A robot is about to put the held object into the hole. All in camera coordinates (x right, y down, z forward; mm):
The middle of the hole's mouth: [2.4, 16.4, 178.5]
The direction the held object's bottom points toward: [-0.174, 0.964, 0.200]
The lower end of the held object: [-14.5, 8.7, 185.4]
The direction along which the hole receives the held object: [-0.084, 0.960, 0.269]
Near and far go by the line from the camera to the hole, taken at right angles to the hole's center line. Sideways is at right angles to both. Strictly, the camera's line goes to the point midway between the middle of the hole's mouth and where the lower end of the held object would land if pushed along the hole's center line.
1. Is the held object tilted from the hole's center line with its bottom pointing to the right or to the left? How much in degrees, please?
Left, 5.3°
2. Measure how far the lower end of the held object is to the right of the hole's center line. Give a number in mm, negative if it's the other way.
-17.3
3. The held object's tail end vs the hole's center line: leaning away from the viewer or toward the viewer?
Away
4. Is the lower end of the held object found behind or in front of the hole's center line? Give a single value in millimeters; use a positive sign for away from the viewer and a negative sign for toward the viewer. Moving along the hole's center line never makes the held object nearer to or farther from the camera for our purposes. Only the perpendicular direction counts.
8.8
